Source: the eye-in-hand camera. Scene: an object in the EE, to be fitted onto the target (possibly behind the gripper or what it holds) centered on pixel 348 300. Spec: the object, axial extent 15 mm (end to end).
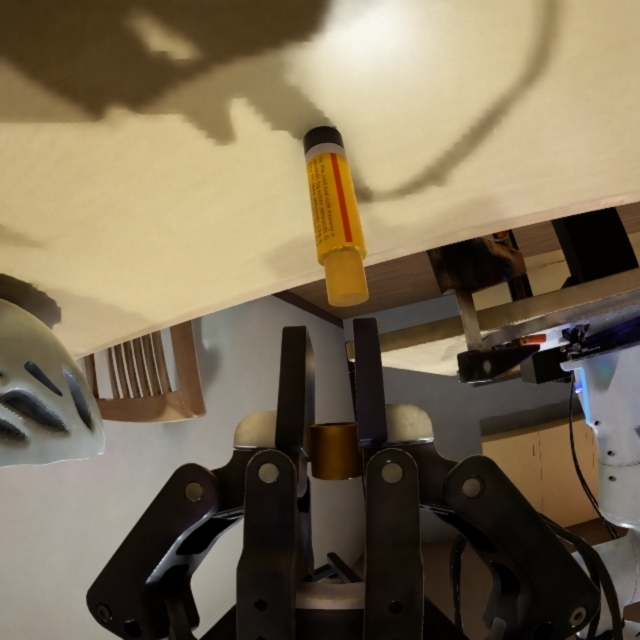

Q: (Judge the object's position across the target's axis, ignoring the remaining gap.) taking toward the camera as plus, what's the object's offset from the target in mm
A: -8.0 mm

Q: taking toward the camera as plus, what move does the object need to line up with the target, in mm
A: +8.0 mm

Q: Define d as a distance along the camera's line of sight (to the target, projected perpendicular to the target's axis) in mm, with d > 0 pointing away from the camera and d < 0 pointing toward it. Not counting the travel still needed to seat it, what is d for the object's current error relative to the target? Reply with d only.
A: 8.0

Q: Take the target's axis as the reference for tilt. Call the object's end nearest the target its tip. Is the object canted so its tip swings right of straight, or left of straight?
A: Right

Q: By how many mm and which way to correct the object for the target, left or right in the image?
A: 8.3 mm right

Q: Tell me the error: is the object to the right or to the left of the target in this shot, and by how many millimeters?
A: To the left, 8.3 millimeters
